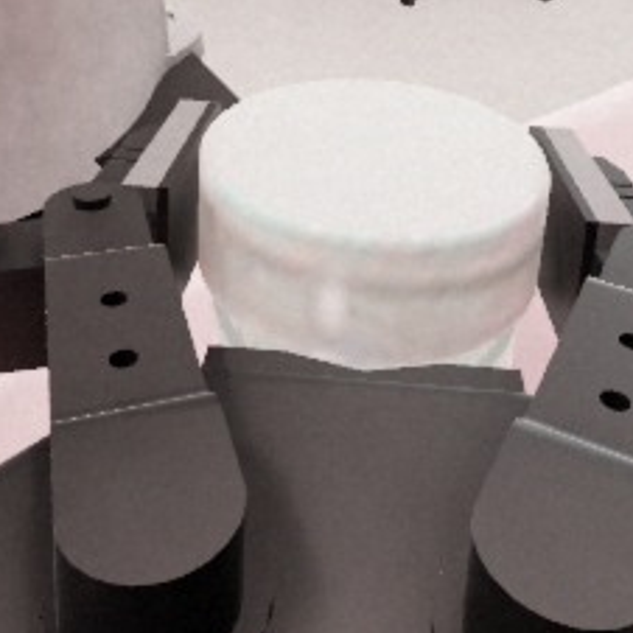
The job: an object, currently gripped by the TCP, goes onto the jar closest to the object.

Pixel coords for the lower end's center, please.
(367, 250)
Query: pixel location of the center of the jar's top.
(365, 279)
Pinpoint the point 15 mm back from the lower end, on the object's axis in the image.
(372, 169)
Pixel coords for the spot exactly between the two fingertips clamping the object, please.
(371, 170)
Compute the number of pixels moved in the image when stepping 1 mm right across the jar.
5.9
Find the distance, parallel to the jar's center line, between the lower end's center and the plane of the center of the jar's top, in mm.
5 mm
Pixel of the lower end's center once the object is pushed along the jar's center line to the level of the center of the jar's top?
(365, 276)
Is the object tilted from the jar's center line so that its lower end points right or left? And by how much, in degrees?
1 degree left
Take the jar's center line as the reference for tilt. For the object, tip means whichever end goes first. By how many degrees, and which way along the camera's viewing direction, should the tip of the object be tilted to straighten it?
7° away from the camera
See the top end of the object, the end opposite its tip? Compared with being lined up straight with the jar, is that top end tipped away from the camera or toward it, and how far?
Away from the camera, 7 degrees.
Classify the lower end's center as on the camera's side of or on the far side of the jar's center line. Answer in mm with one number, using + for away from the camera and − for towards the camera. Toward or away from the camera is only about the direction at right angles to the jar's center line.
1
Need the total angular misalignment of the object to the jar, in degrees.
7
